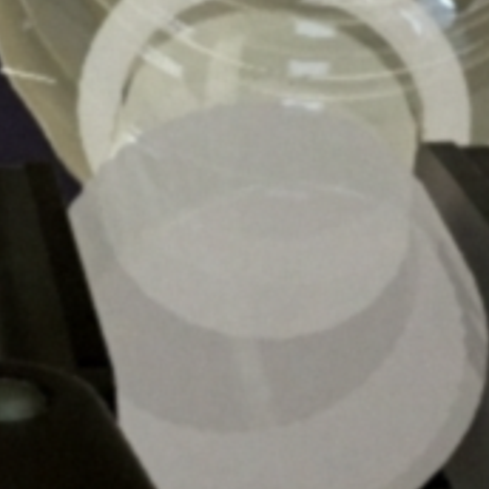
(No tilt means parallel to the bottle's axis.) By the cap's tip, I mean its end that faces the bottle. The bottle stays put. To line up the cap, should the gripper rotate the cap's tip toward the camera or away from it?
Rotate the tip 8° toward the camera.
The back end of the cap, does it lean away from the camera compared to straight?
No
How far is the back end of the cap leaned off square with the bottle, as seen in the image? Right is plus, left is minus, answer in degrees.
15°
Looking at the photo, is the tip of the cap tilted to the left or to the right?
To the left.
